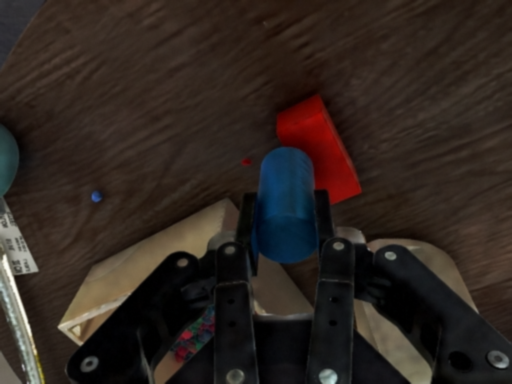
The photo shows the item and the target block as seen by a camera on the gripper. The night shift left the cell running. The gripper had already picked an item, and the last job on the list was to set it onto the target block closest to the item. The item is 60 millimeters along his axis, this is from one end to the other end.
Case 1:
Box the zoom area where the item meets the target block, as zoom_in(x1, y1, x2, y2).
zoom_in(120, 50, 390, 320)
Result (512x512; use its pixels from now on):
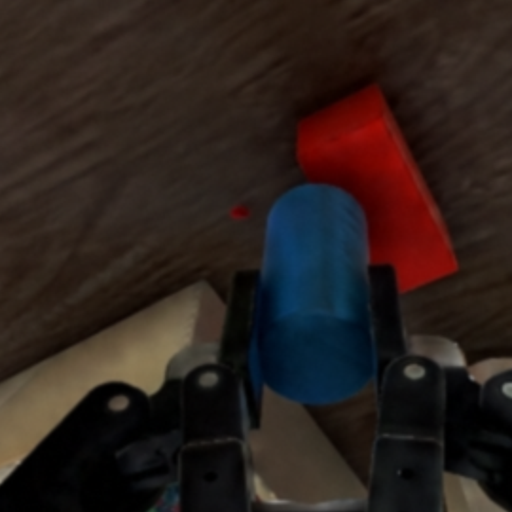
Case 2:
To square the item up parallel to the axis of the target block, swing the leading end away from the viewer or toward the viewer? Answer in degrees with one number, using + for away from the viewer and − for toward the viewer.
3
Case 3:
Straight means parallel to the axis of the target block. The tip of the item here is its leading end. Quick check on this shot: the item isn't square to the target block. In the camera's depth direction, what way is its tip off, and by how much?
Toward the camera, 3°
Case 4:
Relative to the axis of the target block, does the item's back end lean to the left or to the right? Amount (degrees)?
0°
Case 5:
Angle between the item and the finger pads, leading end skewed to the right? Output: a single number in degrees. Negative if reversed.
1
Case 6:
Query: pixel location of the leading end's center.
[316, 225]
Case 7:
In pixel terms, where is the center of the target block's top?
[380, 216]
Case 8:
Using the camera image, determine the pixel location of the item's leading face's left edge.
[267, 228]
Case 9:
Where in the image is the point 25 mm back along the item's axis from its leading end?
[316, 275]
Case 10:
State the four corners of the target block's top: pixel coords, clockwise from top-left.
[294, 158], [382, 116], [459, 271], [377, 304]
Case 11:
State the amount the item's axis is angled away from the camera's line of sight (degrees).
32
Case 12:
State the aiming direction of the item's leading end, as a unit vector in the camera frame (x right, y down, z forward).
[0.07, -0.58, 0.81]
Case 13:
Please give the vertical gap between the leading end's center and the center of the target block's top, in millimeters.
6.5
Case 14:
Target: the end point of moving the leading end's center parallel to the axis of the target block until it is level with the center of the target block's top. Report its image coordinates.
[316, 215]
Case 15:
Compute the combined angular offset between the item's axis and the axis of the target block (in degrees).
3
